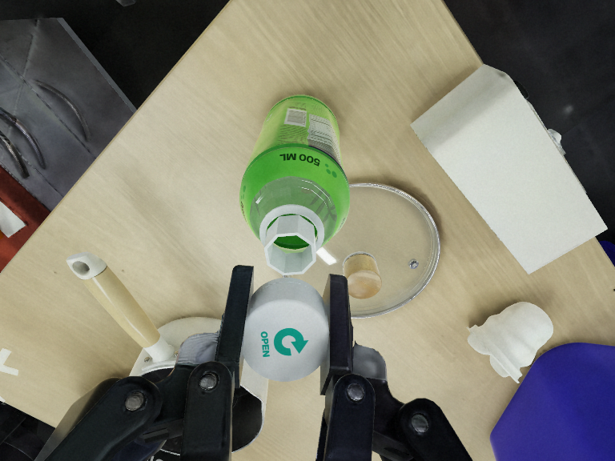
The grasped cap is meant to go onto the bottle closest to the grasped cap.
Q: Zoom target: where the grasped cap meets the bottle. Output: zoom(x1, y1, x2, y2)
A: zoom(170, 200, 380, 410)
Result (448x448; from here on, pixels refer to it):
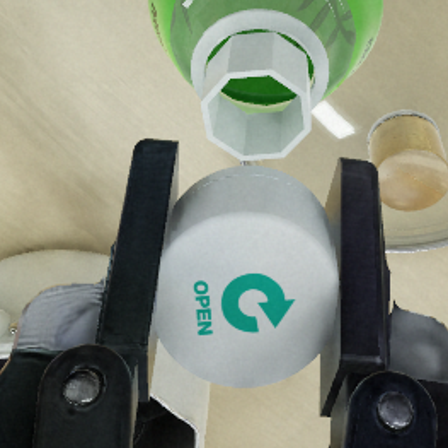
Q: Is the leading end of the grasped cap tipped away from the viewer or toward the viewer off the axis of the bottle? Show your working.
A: Leading end at (248, 244)
20 mm back along its center line: (246, 301)
If it were straight, that would be at (240, 333)
The difference has a component of 27.9 px toward the viewer
At about 4.65 px/mm, that's 27.9 / 4.65 = 6.0 mm
Its rear end leans asin(6.0 / 20) = 17° that way, so its leading end points away from the viewer
Answer: Away
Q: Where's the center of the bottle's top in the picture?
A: (256, 117)
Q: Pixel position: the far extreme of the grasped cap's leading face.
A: (242, 321)
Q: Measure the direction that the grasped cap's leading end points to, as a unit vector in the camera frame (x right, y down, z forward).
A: [-0.04, -0.22, 0.97]
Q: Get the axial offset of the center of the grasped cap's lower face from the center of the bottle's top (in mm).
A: 39.1 mm
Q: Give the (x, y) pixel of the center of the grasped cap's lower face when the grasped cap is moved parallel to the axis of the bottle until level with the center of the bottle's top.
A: (258, 120)
